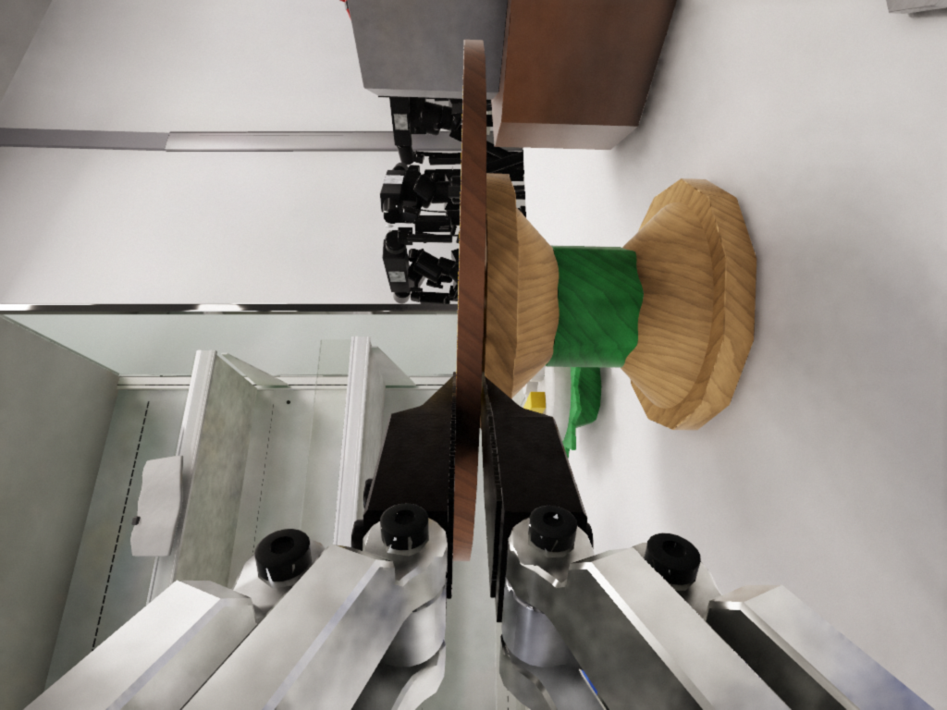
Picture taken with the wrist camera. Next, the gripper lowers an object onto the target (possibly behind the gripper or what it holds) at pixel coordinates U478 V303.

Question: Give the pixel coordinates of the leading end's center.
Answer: (472, 312)
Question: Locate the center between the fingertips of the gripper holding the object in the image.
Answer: (468, 377)
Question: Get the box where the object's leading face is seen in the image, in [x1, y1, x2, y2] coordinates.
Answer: [465, 40, 486, 561]
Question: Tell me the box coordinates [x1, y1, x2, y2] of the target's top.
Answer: [474, 175, 486, 425]
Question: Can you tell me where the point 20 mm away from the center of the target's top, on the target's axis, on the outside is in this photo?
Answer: (429, 303)
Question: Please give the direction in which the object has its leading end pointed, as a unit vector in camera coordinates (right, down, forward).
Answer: [1.00, 0.02, 0.03]
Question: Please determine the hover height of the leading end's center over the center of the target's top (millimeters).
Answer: 3.6
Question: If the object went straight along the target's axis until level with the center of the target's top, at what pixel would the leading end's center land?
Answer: (482, 312)
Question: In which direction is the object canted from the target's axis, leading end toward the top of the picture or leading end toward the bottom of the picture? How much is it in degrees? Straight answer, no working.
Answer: 1 deg down
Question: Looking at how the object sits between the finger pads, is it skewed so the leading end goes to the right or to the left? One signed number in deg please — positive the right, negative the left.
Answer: 90
